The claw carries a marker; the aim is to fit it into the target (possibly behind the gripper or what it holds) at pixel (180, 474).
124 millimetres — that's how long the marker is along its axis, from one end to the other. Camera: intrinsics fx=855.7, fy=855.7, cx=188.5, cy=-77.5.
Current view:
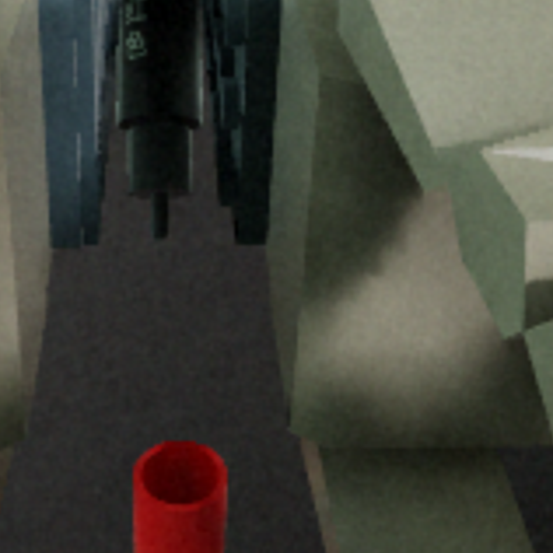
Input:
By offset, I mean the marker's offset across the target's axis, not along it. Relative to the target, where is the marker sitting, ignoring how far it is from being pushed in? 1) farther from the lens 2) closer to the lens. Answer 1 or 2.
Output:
1
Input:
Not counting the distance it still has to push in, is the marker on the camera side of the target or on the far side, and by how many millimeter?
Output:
On the far side, 2 mm.
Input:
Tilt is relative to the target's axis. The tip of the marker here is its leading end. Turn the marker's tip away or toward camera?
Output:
away
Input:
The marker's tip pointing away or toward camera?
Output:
toward
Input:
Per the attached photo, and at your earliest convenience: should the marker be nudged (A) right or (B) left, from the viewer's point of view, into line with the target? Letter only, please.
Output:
A
